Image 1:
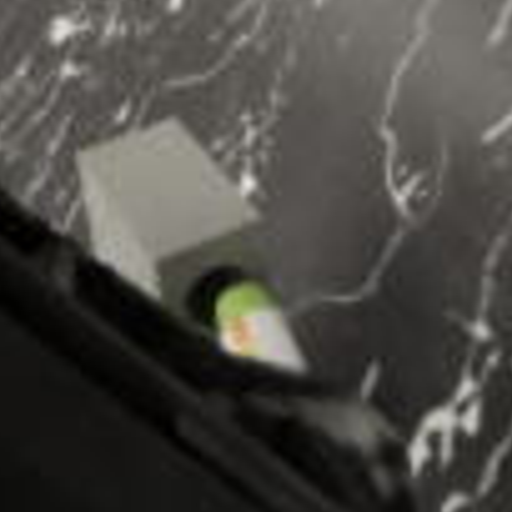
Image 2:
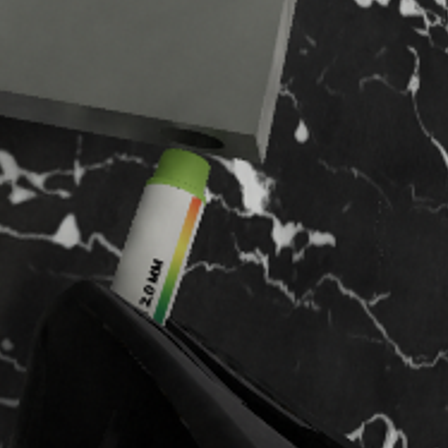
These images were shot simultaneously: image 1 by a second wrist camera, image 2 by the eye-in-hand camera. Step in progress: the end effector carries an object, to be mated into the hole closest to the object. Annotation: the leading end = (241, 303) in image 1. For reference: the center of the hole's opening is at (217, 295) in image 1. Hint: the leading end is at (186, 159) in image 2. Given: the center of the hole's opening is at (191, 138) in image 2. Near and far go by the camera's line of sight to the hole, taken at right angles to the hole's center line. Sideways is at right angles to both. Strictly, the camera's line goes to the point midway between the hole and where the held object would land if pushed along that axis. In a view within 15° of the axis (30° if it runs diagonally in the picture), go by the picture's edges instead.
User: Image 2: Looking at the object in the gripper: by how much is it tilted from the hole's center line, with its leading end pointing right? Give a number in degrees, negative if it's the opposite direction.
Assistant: 5
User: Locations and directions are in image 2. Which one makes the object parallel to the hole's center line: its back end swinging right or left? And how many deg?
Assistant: right, 5 degrees
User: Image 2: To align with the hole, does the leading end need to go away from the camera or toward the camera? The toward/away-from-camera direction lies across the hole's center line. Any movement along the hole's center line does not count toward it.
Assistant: toward
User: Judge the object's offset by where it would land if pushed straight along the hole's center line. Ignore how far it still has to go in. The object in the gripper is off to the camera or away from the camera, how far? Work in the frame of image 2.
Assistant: Away from the camera, 2.8 mm.
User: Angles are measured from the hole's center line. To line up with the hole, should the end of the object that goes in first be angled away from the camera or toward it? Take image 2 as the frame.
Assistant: toward
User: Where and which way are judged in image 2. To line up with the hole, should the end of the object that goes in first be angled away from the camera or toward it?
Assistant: toward
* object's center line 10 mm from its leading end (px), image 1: (259, 346)
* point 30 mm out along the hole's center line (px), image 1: (307, 414)
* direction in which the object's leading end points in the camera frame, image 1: [-0.31, -0.44, 0.84]
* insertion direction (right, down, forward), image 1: [-0.48, -0.35, 0.80]
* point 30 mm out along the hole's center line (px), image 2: (153, 307)
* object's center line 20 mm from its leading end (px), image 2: (152, 263)
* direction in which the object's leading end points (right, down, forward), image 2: [0.29, -0.86, 0.43]
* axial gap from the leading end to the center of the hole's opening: 3.2 mm
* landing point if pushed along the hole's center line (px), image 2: (190, 142)
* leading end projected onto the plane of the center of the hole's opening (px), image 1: (232, 291)
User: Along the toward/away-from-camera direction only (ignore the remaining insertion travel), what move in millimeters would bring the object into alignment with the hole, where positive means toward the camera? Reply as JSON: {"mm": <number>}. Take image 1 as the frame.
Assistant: {"mm": 1.6}
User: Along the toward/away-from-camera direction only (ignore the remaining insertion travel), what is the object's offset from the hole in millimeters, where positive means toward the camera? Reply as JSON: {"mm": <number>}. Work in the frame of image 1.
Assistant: {"mm": -1.6}
